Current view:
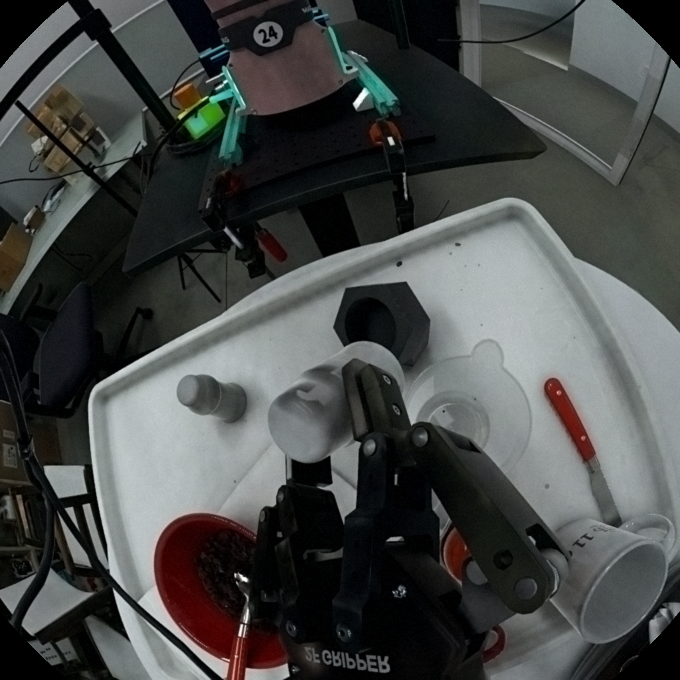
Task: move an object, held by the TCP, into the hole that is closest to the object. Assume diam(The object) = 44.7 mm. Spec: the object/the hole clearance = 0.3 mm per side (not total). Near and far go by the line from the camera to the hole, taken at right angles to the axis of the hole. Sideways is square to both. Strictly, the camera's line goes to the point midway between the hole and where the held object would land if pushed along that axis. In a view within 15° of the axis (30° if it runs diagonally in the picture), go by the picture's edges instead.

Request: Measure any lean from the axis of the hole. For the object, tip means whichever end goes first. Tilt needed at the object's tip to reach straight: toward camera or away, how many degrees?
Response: Toward, 10°
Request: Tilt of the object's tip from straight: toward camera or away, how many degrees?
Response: Away, 10°
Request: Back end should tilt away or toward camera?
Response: away
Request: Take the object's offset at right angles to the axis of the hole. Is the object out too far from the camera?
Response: No
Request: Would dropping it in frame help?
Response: No
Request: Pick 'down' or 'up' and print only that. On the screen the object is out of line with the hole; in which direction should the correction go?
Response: up
